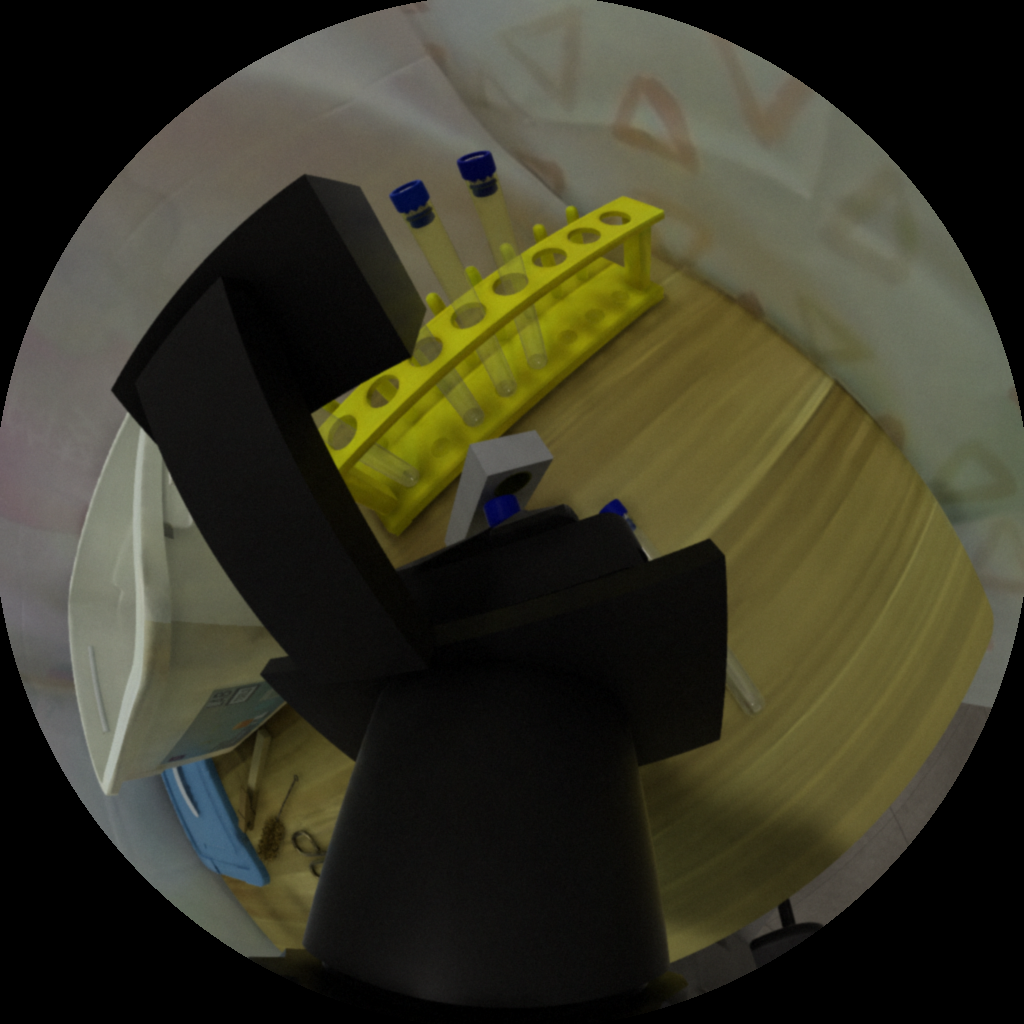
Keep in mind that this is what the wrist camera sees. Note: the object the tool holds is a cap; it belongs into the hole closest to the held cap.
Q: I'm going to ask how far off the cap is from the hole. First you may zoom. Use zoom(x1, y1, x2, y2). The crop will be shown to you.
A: zoom(450, 450, 560, 560)
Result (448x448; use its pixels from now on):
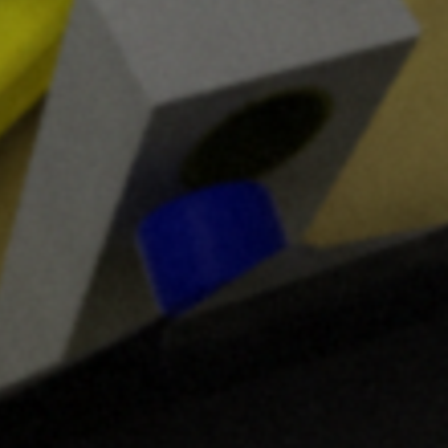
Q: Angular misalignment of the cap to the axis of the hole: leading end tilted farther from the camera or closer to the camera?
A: Closer
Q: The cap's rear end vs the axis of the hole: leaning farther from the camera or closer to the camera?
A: Farther
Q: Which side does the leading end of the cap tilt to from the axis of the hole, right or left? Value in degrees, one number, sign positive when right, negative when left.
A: 10
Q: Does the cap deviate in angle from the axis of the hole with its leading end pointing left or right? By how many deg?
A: Right, 10°
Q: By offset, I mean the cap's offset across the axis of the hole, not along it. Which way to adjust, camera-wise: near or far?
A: Near.
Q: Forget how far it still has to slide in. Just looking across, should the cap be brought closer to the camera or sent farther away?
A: closer
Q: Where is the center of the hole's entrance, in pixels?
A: (257, 141)
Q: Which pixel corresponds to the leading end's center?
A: (202, 210)
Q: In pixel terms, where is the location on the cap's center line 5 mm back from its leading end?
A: (216, 251)
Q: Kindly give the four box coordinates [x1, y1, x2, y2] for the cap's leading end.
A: [133, 178, 271, 239]
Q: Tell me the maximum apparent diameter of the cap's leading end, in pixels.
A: 145 px
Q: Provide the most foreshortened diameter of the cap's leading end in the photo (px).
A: 41 px
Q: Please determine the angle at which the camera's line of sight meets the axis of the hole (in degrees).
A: 66°
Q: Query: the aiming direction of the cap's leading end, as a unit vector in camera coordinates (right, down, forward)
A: [-0.32, -0.92, 0.24]
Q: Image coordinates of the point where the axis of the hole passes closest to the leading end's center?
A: (269, 161)
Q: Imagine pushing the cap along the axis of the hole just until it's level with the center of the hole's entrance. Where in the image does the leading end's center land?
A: (191, 189)
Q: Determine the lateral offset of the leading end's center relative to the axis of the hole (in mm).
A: 9.4 mm
